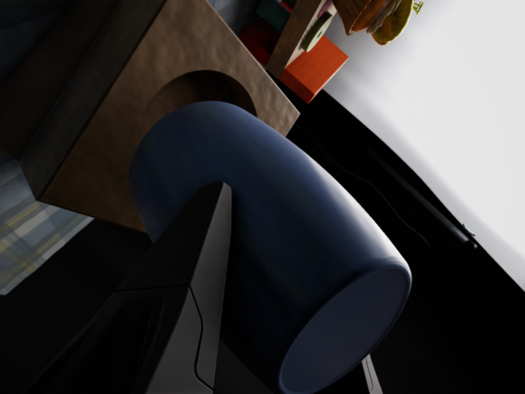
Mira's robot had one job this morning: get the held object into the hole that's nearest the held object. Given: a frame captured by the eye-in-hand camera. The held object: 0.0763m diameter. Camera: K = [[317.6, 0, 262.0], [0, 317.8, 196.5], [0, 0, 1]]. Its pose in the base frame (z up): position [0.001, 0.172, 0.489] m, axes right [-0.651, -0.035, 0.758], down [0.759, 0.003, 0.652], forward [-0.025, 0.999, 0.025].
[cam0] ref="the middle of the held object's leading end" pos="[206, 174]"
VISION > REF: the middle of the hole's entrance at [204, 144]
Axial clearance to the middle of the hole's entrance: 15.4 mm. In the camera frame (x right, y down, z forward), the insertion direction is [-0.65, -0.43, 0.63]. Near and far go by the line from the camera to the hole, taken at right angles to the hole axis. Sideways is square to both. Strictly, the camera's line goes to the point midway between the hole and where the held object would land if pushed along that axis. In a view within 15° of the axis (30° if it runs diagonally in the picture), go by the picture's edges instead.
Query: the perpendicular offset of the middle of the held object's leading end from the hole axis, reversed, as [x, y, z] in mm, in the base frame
[-12.5, -0.5, -1.8]

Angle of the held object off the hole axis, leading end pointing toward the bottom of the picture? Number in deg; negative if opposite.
-6

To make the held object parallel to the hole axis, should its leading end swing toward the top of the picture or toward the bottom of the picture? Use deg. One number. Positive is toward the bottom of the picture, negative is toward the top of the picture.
6

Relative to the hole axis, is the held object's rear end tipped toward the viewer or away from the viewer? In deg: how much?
Toward, 8 deg

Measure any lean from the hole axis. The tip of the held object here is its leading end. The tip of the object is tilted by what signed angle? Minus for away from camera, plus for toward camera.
-8°

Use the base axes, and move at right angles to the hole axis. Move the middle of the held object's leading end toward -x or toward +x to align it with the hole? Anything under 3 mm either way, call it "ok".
-x

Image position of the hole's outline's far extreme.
[244, 173]

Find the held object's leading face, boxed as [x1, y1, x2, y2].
[128, 100, 269, 236]

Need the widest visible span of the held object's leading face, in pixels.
149 px

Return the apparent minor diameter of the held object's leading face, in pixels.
126 px

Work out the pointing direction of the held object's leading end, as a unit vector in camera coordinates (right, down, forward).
[-0.51, -0.47, 0.72]

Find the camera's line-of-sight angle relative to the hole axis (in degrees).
37 deg

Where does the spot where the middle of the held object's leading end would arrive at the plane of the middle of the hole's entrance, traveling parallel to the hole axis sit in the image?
[191, 164]

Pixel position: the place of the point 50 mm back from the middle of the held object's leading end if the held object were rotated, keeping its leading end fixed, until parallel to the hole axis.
[270, 220]
